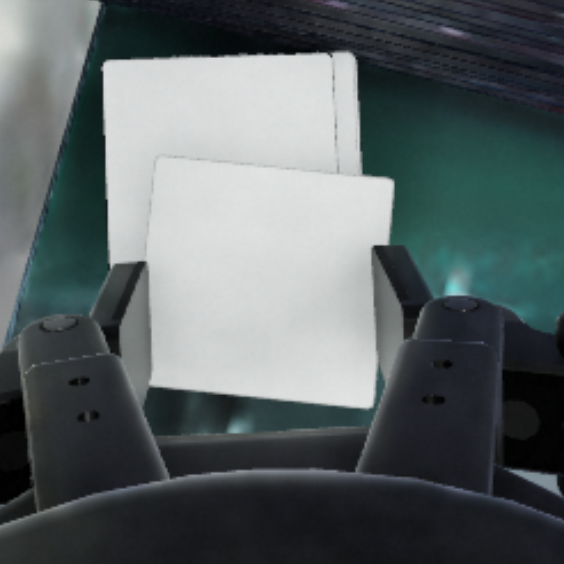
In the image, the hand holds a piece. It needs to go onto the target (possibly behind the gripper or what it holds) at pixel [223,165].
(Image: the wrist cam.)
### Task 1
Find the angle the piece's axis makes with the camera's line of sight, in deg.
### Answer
9°

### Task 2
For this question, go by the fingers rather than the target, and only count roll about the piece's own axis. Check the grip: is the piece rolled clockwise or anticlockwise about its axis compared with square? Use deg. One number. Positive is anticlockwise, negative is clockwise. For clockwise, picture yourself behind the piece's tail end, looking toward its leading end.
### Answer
-9

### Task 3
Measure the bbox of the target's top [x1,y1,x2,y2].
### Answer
[99, 50, 344, 285]

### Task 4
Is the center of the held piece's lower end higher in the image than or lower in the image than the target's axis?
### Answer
lower

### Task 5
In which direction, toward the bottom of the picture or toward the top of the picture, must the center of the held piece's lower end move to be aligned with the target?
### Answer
up

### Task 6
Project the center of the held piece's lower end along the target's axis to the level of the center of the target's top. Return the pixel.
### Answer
(261, 276)

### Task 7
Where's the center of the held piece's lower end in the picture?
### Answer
(263, 279)

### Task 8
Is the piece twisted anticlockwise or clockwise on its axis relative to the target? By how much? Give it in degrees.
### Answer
clockwise, 8°

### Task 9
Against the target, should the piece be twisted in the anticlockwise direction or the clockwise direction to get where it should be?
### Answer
anticlockwise

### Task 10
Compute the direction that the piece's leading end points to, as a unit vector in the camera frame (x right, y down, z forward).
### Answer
[0.00, 0.05, 1.00]

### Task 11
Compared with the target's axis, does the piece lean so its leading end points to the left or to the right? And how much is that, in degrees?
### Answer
Unclear from this view: probably between 2° right and 32° right. A closer look or another angle would help.

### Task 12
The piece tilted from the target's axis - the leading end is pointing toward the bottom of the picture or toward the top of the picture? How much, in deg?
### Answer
Unclear from this view: probably between 26° up and 4° down. I'd look again from closer, or from another side.
